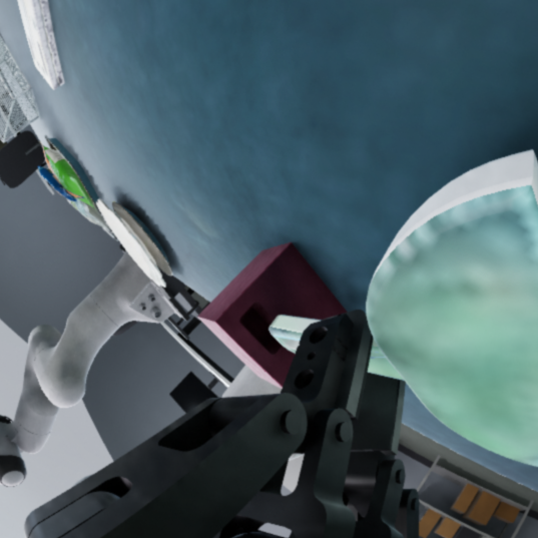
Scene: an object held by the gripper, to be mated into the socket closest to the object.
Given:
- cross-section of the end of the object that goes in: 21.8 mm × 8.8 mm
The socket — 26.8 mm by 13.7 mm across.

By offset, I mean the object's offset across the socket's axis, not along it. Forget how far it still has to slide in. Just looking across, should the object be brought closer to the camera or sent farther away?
closer
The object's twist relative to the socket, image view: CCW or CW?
CCW
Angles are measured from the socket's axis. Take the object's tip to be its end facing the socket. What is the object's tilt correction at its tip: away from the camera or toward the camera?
The tip needs 7° away from the camera.
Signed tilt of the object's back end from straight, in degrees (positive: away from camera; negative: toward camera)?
+7°
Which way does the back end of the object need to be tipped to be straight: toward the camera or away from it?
The back end needs to be tipped toward the camera.
